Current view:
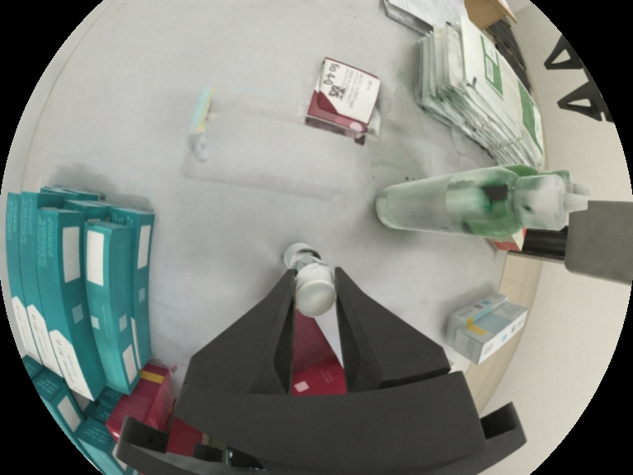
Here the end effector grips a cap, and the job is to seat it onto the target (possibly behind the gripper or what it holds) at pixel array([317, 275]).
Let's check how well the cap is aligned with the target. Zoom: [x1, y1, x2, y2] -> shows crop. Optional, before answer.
[260, 220, 360, 320]
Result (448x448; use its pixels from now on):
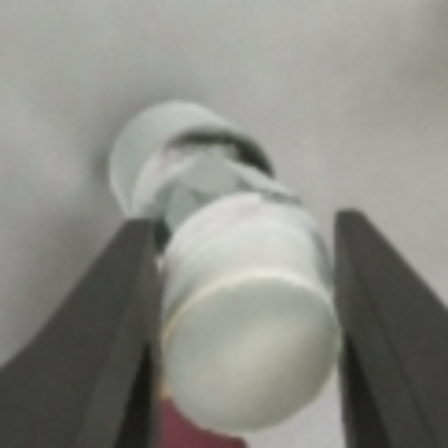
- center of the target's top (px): (257, 249)
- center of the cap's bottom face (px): (243, 270)
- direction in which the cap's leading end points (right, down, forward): [-0.03, -0.11, 0.99]
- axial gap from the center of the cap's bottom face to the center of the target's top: 6 mm
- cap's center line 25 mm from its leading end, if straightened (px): (300, 335)
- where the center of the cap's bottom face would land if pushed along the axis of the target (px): (232, 258)
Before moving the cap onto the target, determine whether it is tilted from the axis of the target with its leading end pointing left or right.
right
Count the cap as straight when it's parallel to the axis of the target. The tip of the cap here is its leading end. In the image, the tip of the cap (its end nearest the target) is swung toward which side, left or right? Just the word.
right
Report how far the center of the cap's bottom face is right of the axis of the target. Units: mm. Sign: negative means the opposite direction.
-3
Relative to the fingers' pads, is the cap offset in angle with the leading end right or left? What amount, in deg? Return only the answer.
left, 1°
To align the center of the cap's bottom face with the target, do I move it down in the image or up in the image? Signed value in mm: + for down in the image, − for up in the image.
-1
